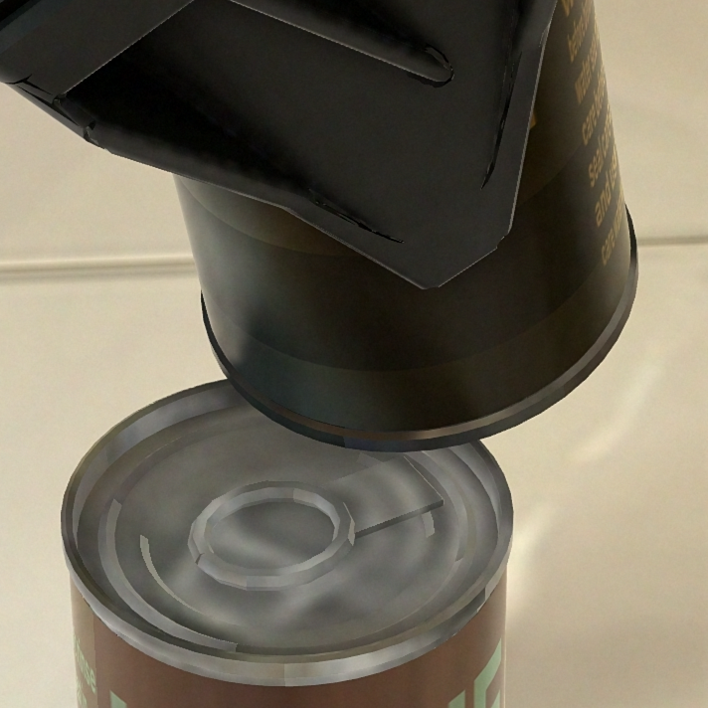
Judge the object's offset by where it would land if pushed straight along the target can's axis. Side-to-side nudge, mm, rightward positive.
-16 mm
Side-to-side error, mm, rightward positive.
16 mm
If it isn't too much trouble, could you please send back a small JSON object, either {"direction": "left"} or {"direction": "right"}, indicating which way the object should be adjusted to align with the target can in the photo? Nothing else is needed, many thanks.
{"direction": "left"}
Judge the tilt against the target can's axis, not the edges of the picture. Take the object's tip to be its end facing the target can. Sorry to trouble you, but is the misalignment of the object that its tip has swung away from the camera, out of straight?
Yes
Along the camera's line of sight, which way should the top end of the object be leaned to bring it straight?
Away from the camera
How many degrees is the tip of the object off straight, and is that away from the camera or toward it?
11°, away from the camera
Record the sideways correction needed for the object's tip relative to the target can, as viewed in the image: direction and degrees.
Left, 8°
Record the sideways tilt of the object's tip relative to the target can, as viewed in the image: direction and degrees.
Right, 8°
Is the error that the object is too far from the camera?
Yes
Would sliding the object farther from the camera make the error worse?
Yes
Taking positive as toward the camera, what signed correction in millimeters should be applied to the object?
+33 mm
